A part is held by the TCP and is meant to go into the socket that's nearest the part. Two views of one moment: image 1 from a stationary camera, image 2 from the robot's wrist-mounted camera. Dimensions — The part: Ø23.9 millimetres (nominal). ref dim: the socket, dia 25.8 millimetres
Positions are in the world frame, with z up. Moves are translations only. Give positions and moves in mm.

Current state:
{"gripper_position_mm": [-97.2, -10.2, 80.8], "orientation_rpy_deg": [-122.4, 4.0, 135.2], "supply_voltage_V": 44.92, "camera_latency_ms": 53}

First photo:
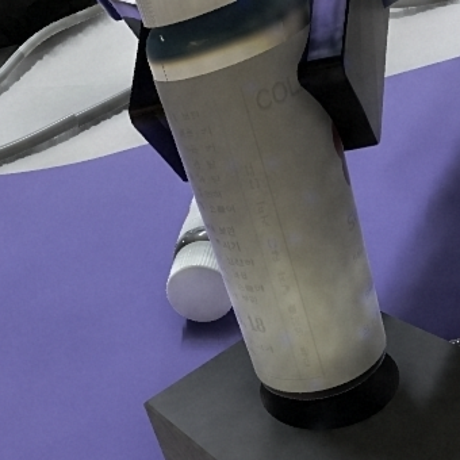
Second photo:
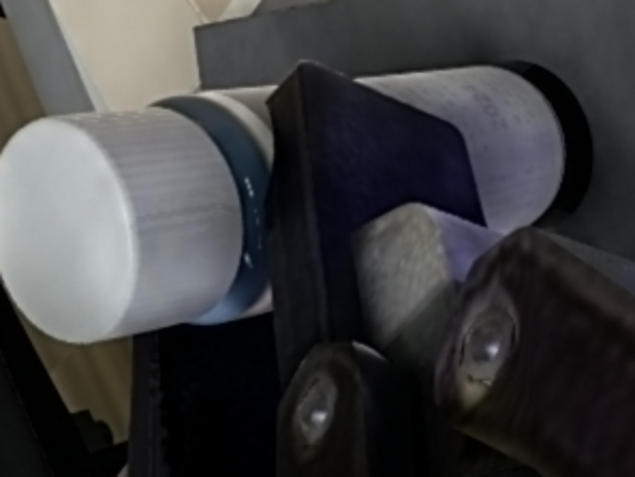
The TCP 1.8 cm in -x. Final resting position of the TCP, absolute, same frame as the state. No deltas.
[-115.2, -10.2, 80.8]
